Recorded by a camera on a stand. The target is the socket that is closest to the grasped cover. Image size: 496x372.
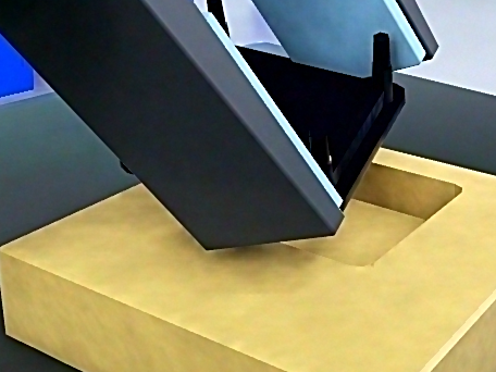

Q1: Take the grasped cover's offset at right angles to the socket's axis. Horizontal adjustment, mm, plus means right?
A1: 11 mm

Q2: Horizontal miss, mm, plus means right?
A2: -11 mm

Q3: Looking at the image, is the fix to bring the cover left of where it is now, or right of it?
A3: The fix is to bring it right.

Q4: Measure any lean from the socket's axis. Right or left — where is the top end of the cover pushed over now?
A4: It is pushed over to the left.

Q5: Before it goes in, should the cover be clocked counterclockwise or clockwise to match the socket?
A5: clockwise

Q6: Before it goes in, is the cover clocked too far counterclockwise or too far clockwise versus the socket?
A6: counterclockwise

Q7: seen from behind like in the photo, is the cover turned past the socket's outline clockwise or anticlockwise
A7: anticlockwise

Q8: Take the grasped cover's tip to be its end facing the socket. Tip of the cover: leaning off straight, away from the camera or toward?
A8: Away

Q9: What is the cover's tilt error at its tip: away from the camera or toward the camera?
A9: The tip is off by 21.5° away from the camera.

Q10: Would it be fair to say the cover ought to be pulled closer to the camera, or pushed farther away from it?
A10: pushed

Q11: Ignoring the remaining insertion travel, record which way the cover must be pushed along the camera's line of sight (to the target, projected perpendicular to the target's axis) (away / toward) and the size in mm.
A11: Away, 7 mm

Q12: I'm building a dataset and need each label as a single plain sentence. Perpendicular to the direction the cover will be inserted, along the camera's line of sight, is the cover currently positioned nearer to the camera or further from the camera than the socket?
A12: It is positioned nearer to the camera.
